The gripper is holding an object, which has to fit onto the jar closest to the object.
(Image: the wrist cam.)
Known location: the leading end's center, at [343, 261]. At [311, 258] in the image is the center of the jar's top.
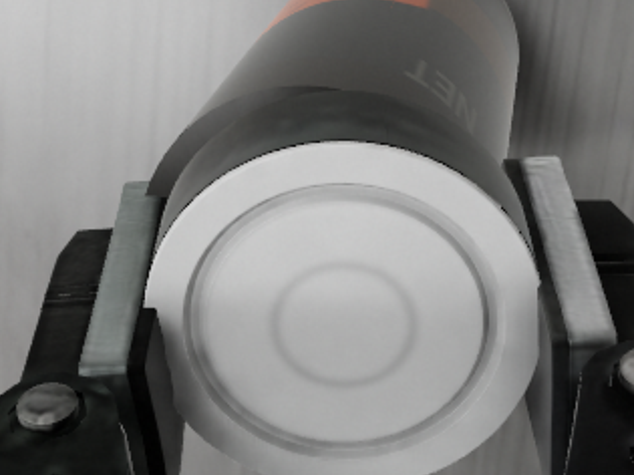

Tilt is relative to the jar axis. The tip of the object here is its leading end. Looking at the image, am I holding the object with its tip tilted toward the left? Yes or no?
Yes
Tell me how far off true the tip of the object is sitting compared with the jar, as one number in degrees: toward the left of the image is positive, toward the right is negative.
10°
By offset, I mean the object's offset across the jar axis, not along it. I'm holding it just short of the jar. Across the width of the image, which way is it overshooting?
To the right.
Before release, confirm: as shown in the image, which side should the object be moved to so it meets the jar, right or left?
Left
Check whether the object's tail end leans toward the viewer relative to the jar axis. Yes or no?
No
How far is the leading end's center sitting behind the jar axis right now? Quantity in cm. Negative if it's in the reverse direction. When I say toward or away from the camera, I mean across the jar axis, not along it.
-0.3
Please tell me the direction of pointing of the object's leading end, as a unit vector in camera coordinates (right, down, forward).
[0.01, -0.38, 0.93]
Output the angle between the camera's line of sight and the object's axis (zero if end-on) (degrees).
30°
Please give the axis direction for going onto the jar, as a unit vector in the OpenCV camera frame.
[0.16, -0.27, 0.95]
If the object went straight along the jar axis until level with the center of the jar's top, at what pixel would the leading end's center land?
[348, 247]
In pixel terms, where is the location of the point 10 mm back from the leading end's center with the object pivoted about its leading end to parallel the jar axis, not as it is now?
[329, 301]
